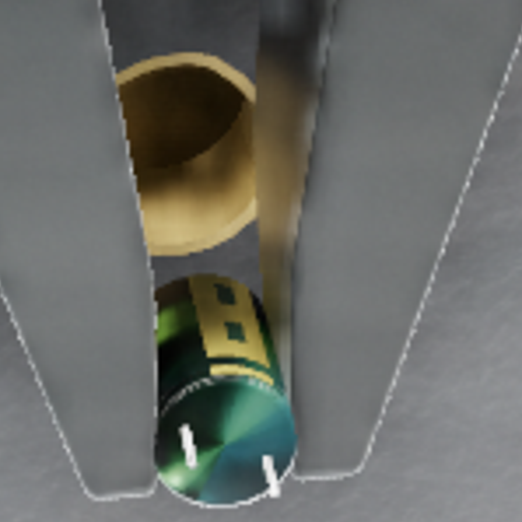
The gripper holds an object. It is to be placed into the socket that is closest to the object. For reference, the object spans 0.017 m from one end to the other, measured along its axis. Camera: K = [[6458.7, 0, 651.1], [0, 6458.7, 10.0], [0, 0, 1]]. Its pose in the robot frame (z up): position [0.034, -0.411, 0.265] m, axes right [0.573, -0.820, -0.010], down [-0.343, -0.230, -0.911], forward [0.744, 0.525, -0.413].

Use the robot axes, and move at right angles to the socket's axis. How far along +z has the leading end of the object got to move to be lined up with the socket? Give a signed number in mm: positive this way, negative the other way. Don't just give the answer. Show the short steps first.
Move right ≈ 1.2 mm, along [0.70, -0.69, 0.19]
Move to the far side ≈ -4.3 mm, along [0.13, -0.13, -0.98]
z: 1.2 × 0.19 + -4.3 × -0.98 = 4.4 mm
Final answer: 4.4
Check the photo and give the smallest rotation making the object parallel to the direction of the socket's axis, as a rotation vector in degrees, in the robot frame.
[0, 0, 0]
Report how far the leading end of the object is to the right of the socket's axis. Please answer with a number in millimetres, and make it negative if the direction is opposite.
-1.2
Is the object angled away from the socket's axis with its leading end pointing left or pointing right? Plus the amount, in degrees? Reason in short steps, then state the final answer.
Leading end at [199, 335]
10 mm back along its center line: [219, 416]
If it were straight, that would be at [220, 415]
The difference has a component of 1.2 px left
At about 18.0 px/mm, that's 1.2 / 18.0 = 0.1 mm
Its rear end leans asin(0.1 / 10) = 1° that way, so its leading end points right
Final answer: Right, 1°
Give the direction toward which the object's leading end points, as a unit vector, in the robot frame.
[0.71, 0.71, 0.01]
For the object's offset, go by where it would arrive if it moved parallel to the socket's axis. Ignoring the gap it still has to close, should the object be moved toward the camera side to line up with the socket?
Yes
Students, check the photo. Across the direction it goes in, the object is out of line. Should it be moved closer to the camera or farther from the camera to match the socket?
Closer
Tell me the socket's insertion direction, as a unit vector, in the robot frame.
[0.70, 0.71, 0.00]
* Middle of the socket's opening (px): [173, 154]
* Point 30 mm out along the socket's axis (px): [235, 387]
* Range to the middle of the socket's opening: 38.2 cm
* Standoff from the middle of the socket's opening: 14.8 mm
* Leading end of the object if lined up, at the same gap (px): [202, 265]
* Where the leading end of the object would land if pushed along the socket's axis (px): [169, 222]
